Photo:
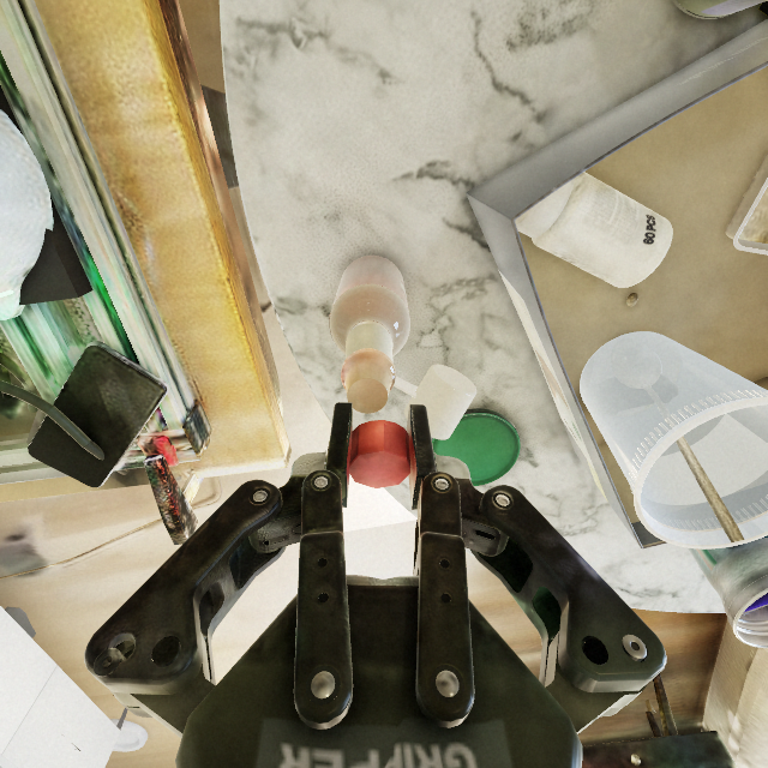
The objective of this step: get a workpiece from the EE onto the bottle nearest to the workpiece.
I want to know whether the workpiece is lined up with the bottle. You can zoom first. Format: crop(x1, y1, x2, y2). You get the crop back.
crop(330, 380, 460, 510)
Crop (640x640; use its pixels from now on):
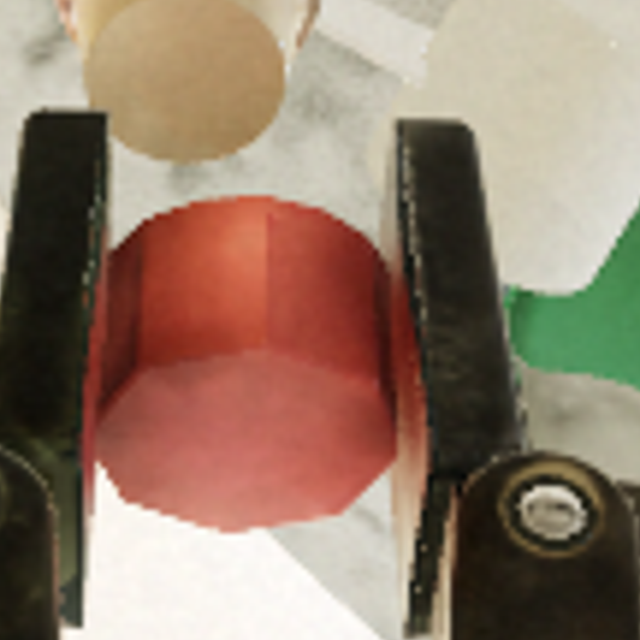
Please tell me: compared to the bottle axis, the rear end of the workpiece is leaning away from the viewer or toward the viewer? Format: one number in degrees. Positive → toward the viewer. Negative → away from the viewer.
-15
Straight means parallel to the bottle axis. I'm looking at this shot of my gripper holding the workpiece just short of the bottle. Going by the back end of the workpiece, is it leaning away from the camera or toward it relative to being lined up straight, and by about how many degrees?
Away from the camera, 15°
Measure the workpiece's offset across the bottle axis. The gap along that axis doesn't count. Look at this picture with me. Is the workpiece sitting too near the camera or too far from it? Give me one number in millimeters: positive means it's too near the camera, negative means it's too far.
-7.6 mm
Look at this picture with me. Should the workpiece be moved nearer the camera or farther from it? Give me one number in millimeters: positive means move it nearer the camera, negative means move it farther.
+7.6 mm
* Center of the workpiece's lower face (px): (244, 296)
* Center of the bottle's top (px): (185, 79)
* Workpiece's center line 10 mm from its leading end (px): (244, 396)
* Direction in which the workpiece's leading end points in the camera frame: [0.00, -0.68, 0.73]
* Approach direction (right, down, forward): [-0.01, -0.48, 0.88]
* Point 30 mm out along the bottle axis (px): (177, 276)
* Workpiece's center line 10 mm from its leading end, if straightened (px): (245, 372)
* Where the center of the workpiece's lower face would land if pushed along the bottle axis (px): (244, 153)
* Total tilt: 15°
